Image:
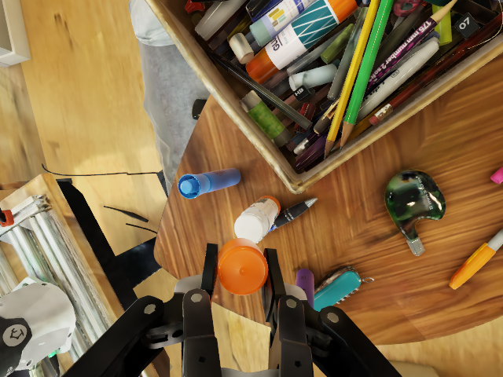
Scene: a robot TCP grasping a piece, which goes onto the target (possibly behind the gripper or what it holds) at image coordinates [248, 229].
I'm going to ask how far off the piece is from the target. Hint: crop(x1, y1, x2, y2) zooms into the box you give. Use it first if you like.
crop(210, 200, 320, 310)
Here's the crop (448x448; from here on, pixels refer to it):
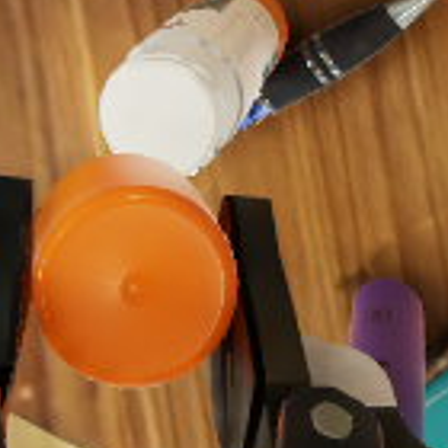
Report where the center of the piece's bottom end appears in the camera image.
(123, 240)
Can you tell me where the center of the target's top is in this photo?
(157, 120)
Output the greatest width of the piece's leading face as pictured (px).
180 px
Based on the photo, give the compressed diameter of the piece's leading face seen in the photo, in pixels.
174 px
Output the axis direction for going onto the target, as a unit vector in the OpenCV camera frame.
[0.20, -0.11, 0.97]
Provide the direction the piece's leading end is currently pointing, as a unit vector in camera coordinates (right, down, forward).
[-0.14, 0.00, 0.99]
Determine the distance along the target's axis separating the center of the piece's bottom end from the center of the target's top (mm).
37 mm
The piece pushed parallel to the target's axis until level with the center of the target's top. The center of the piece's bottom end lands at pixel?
(171, 167)
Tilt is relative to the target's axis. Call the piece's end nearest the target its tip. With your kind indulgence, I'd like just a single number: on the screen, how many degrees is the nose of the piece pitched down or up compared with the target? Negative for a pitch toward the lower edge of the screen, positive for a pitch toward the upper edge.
-7°
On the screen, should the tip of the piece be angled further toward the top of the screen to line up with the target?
Yes
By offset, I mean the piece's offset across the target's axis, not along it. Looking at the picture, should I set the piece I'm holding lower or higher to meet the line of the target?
higher
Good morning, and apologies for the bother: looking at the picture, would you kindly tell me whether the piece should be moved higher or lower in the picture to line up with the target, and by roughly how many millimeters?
Higher, by 9 mm
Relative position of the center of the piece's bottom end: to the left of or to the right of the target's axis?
right
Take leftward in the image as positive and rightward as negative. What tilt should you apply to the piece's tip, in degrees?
-19°
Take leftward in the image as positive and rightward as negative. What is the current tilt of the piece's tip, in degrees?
19°
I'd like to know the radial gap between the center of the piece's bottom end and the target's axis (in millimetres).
9 mm
